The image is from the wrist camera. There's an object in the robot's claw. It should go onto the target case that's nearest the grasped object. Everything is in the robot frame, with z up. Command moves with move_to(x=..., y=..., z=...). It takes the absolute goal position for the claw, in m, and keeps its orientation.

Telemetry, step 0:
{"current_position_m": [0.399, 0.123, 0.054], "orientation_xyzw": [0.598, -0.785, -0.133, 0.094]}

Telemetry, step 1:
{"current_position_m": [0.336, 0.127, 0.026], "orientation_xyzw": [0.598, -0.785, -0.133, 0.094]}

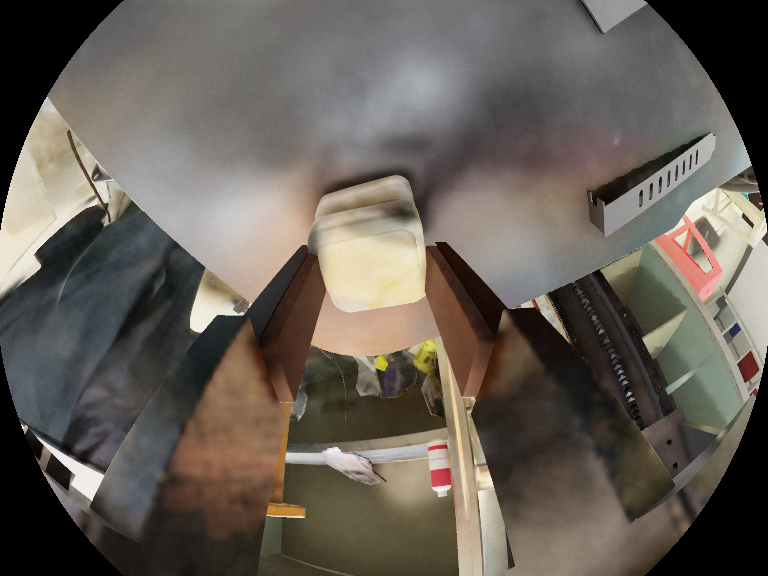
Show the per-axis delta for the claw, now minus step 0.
[-0.063, 0.004, -0.028]
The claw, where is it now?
[0.336, 0.127, 0.026]
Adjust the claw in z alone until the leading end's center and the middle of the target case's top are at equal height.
move_to(x=0.336, y=0.127, z=0.023)
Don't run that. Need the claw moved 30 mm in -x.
move_to(x=0.306, y=0.127, z=0.026)
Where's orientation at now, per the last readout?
[0.598, -0.785, -0.133, 0.094]
